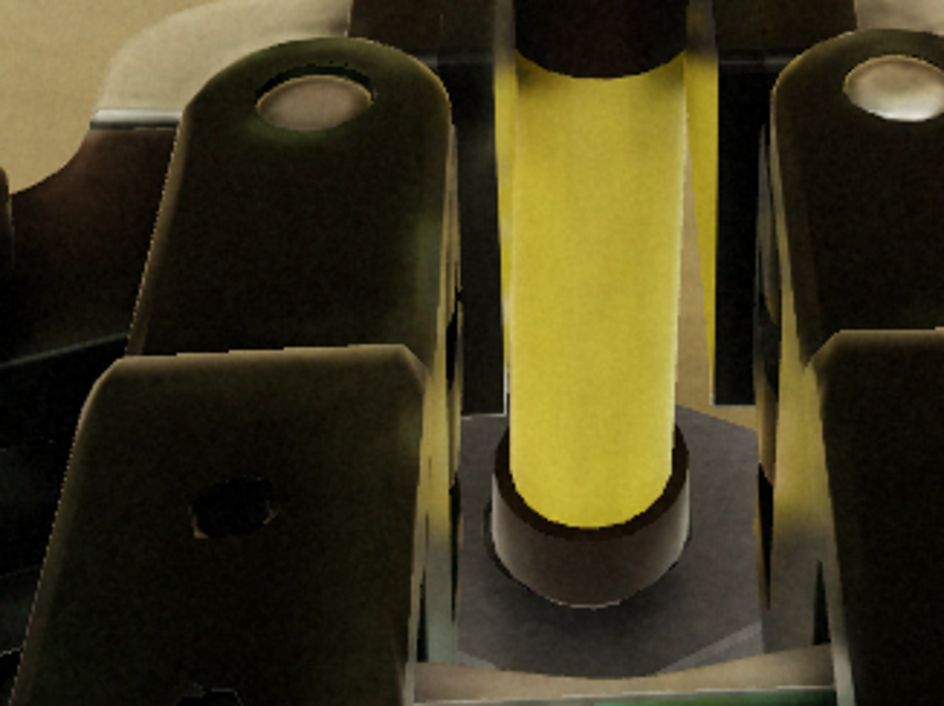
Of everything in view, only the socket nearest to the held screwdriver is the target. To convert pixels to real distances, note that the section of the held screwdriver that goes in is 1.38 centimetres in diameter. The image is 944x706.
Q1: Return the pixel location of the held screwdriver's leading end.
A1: (590, 549)
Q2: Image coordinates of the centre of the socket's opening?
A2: (587, 523)
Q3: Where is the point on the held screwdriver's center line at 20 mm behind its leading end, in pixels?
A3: (594, 351)
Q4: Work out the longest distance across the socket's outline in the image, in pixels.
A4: 209
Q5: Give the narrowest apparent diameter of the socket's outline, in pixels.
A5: 146
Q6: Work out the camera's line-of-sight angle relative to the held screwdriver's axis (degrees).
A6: 39
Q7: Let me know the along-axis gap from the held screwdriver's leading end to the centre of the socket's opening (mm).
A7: 2.1
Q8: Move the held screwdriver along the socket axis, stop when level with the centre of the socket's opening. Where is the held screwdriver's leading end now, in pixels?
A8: (589, 572)
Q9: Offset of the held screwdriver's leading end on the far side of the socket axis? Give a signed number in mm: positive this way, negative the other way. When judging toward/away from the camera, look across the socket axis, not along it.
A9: -5.0
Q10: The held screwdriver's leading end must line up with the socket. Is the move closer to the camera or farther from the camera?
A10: Farther
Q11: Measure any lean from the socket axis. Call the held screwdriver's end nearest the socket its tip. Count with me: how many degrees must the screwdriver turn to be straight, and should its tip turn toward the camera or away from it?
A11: 9 degrees, toward the camera.
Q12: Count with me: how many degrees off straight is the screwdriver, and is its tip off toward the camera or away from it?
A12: 9 degrees, away from the camera.
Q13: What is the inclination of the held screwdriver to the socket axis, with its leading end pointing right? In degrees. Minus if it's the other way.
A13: 1
